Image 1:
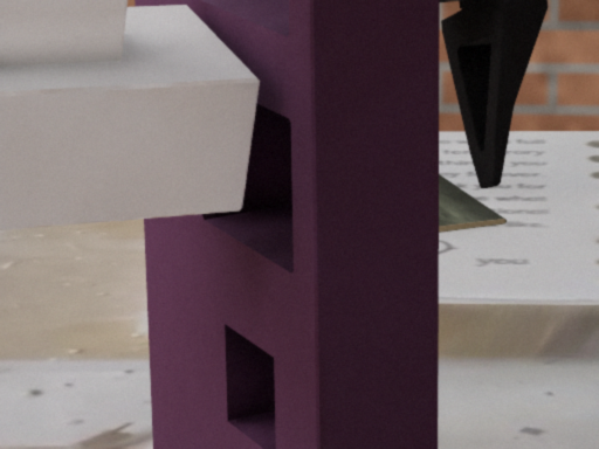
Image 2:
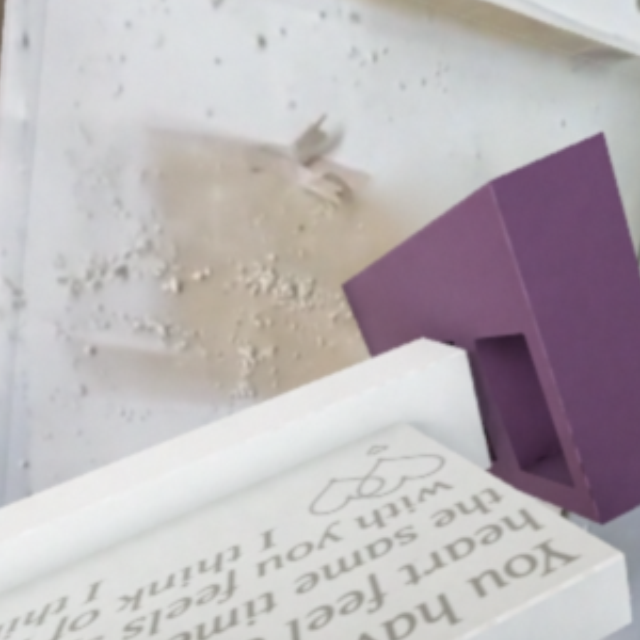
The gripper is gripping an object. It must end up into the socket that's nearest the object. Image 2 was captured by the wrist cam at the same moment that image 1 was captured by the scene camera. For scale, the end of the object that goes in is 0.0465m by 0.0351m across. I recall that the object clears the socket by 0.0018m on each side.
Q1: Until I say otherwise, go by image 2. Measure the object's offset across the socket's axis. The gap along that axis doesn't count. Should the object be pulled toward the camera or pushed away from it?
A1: pushed
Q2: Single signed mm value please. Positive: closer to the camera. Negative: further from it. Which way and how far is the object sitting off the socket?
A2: 17.3
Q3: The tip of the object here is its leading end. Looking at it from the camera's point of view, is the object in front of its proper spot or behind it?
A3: front
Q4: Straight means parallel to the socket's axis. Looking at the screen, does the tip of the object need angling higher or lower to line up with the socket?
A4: Higher
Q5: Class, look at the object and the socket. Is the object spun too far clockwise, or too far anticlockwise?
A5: clockwise
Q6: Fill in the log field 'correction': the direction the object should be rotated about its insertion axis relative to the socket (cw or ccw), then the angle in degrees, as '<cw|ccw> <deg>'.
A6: ccw 11
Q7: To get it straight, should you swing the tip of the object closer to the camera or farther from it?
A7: closer
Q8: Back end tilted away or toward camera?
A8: toward
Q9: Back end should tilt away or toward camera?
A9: away
